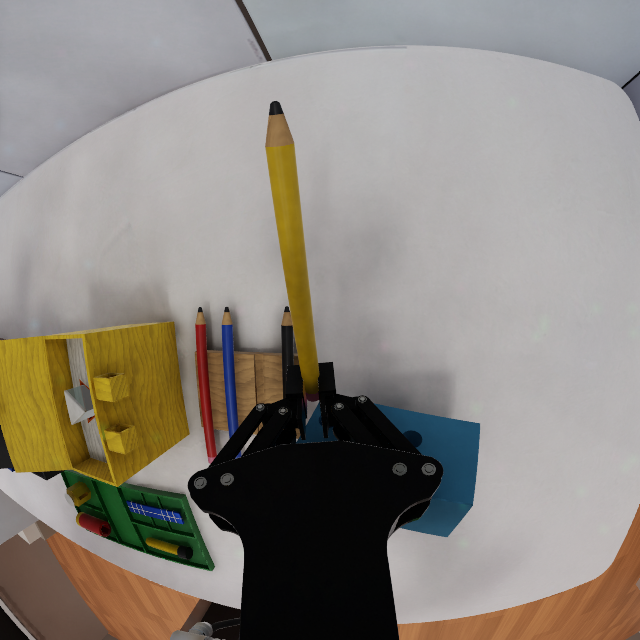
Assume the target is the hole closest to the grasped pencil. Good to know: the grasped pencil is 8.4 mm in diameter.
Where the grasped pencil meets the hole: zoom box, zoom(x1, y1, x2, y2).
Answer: zoom(240, 340, 370, 470)
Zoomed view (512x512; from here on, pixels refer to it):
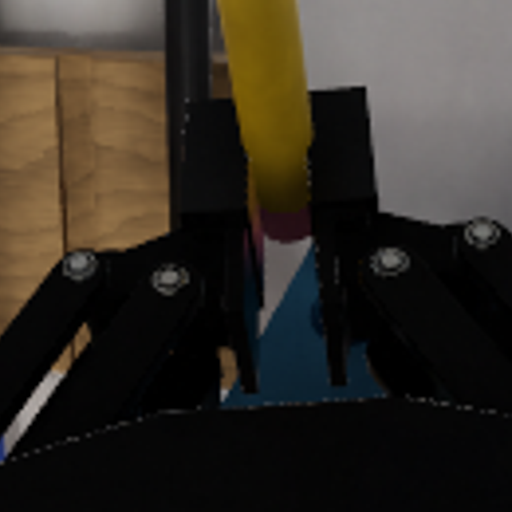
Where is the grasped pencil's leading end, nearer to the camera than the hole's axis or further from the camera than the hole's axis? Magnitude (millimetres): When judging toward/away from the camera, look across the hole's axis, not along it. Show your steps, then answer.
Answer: Leading end at x=289, y=219, hole at x=350, y=313
Gap along the axis ≈ 25.2 mm
Pushed straight in, it lands at x=306, y=337
Its miss has a component of 18.7 px nearer to the camera
Scale that way ≈ 5.35 px/mm
Offset = 18.7 / 5.35 = 3.5 mm
Answer: nearer, 3.5 mm
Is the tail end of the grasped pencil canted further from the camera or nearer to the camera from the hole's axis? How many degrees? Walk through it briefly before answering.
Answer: If it were straight, the grasped pencil would be seen about 44° from end-on
It's seen about 35° from end-on
Its tail end leans 44 - 35 = 9° nearer to the camera, so its leading end points further from the camera
Answer: nearer, 9°
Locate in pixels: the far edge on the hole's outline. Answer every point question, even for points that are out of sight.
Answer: x=346, y=282
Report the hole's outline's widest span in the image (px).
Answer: 82 px
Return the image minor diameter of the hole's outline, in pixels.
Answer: 62 px
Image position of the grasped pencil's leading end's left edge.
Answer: x=257, y=222
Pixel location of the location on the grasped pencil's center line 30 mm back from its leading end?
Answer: x=266, y=63
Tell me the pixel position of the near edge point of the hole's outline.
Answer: x=354, y=345
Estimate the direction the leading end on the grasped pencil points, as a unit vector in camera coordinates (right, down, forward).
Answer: [0.07, 0.75, 0.65]
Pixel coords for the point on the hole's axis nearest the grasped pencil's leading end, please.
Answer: x=338, y=194
